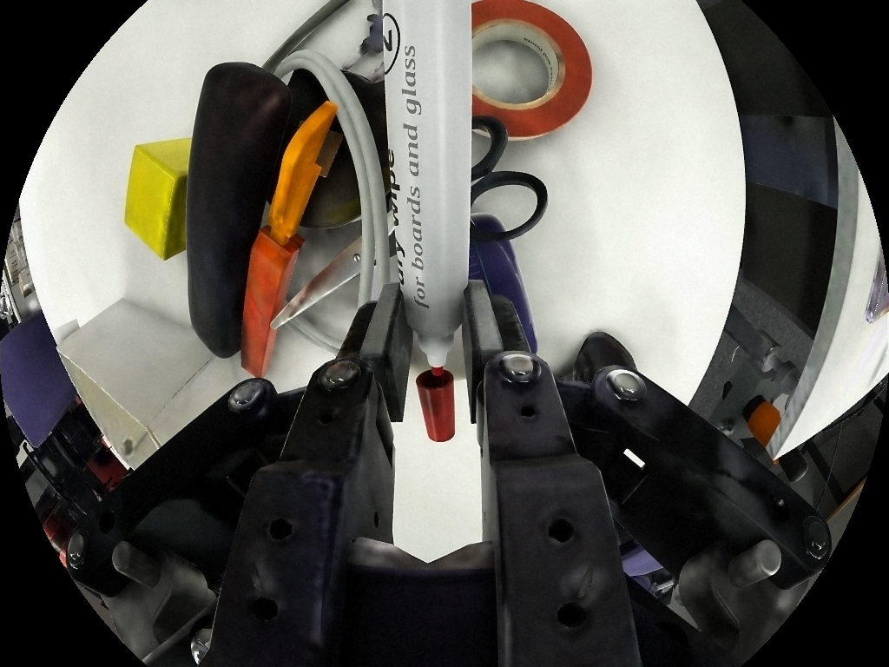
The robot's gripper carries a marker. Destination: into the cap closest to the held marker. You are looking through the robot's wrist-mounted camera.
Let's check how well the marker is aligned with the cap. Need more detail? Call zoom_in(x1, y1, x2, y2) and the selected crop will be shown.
zoom_in(350, 290, 520, 460)
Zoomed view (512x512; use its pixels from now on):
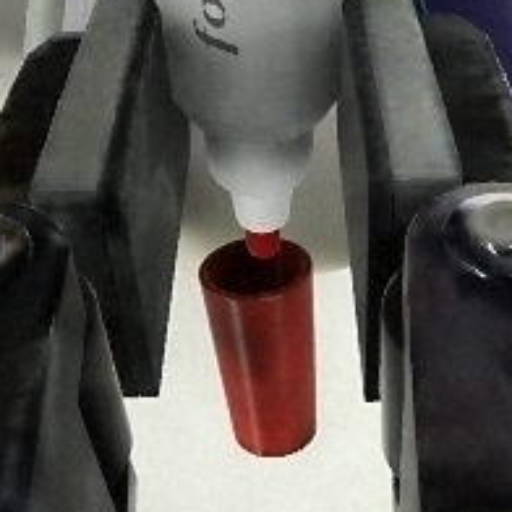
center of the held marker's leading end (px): (263,251)
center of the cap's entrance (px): (255,265)
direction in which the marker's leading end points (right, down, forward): [0.01, 0.77, 0.64]
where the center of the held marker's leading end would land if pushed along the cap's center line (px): (269,297)
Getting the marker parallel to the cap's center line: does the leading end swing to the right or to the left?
right
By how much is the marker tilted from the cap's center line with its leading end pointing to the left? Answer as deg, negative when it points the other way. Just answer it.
3
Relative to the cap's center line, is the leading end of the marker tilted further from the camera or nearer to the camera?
further
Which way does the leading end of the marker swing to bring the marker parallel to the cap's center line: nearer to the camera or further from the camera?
nearer
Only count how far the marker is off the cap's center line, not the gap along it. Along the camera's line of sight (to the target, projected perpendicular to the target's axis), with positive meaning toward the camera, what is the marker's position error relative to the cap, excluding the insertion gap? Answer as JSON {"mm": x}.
{"mm": 7}
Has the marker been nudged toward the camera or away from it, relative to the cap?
Toward it
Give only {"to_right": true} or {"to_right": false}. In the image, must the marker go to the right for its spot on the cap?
{"to_right": false}
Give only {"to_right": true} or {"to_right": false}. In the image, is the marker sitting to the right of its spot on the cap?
{"to_right": true}
